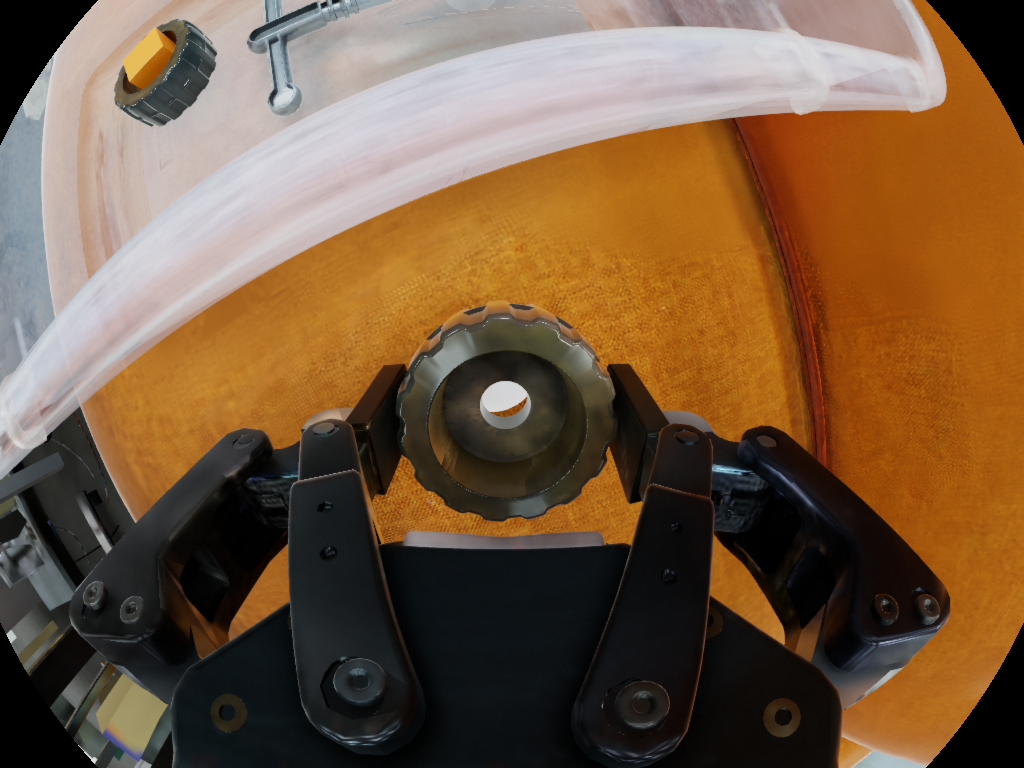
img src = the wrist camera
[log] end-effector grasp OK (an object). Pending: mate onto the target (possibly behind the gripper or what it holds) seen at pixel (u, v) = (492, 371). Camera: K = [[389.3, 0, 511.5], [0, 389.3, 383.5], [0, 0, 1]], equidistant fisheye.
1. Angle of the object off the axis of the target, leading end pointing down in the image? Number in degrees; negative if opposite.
-3.2
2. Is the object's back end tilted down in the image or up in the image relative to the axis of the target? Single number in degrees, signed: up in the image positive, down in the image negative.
-3.2
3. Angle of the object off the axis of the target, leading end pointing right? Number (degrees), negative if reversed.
1.3
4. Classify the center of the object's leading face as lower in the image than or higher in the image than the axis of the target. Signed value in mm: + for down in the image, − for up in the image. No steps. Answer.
7.1
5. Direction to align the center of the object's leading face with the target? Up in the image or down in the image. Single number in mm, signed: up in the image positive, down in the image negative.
7.1
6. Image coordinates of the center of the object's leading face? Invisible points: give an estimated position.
(504, 394)
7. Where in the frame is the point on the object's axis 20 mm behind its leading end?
(506, 414)
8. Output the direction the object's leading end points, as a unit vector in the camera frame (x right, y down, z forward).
[-0.05, -0.26, 0.96]
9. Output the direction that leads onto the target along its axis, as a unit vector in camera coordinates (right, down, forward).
[-0.07, -0.21, 0.98]
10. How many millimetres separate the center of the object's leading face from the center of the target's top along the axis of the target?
Unclear when looking along the axis: about 0 to 13 mm. A look from the side would settle it.
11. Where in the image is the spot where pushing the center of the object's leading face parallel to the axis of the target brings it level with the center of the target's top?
(503, 392)
